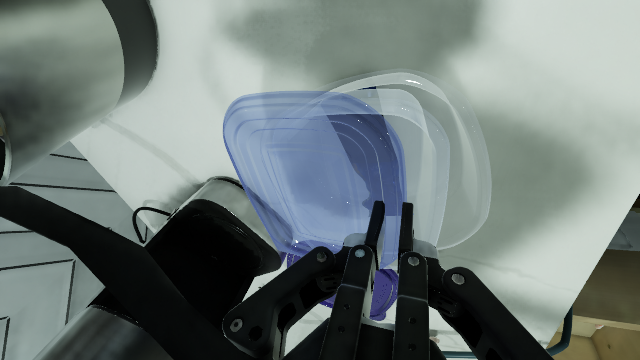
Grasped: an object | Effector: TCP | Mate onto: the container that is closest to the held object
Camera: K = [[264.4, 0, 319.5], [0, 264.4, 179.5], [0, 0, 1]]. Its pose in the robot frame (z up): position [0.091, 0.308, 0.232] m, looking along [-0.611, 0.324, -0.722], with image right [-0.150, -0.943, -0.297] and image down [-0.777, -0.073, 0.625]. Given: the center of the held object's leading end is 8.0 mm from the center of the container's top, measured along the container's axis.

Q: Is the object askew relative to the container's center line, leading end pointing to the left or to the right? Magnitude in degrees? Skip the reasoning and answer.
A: right, 2°
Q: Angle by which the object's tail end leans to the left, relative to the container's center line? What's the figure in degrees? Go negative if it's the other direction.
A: 2
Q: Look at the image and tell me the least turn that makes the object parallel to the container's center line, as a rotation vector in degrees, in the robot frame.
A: [3, 4, 0]
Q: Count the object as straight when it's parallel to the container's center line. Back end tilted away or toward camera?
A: away
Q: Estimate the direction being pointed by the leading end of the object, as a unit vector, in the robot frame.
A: [0.06, -0.05, -1.00]
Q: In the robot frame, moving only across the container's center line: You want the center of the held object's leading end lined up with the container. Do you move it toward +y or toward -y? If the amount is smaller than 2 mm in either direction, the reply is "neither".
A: -y
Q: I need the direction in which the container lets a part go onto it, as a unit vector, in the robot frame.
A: [0.00, 0.00, -1.00]
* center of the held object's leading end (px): (317, 199)
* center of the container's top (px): (356, 204)
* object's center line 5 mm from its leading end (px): (314, 204)
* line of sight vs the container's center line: 46°
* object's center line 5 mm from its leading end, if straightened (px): (315, 204)
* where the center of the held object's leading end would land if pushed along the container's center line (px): (320, 192)
